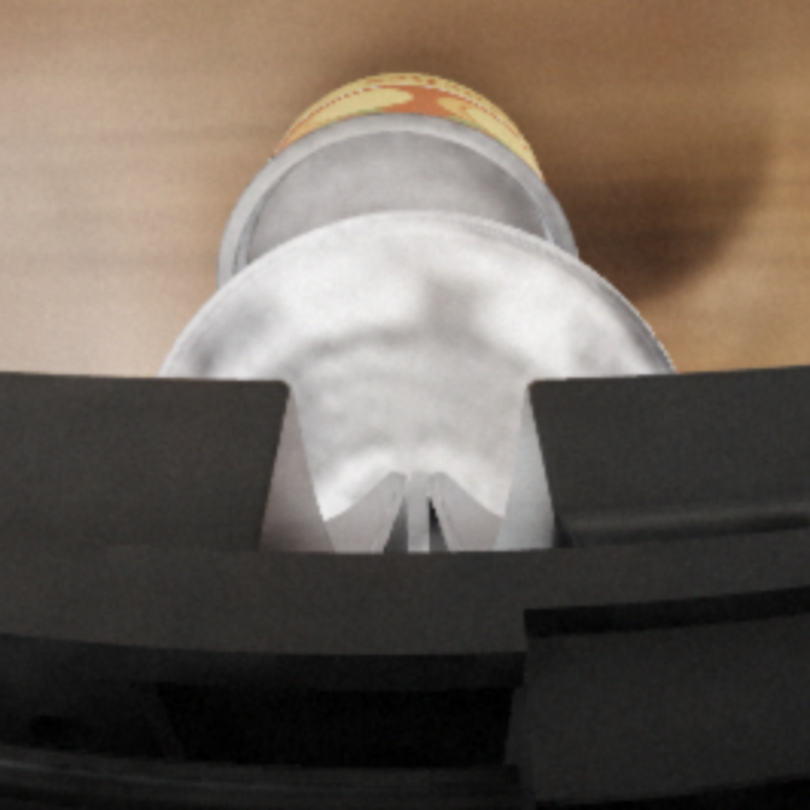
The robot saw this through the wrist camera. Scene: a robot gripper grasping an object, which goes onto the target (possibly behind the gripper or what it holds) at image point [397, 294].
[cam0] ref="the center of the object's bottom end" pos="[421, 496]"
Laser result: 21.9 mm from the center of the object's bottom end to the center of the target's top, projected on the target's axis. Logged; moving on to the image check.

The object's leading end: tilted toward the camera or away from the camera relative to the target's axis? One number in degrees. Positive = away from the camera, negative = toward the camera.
14
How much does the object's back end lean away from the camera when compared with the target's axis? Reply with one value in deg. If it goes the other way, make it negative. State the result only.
-14
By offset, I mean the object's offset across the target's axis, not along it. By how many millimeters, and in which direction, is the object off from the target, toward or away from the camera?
28.1 mm away from the camera
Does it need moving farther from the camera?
No.
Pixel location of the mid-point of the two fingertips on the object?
[415, 492]
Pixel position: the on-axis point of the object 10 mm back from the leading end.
[422, 514]
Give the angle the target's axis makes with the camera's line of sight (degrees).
20
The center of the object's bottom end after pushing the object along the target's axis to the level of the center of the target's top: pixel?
[422, 436]
